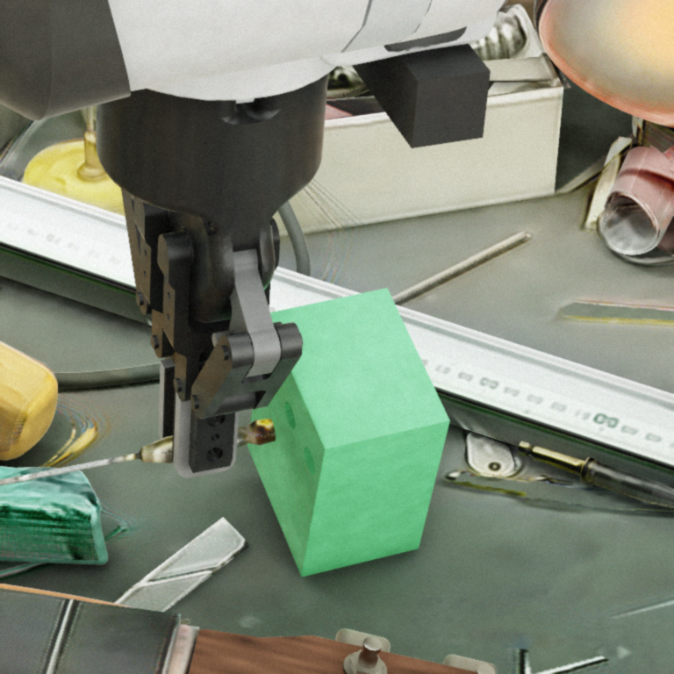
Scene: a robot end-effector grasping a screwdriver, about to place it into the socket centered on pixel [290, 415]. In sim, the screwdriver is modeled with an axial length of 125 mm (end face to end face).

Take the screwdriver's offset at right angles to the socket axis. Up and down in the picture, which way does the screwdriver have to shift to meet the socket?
Up
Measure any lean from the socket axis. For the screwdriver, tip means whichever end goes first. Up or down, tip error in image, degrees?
Down 2°
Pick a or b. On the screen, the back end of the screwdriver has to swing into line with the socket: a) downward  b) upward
a
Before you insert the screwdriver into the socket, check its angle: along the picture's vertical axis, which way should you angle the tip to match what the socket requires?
Up
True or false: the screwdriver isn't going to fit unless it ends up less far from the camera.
True
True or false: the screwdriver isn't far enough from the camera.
False
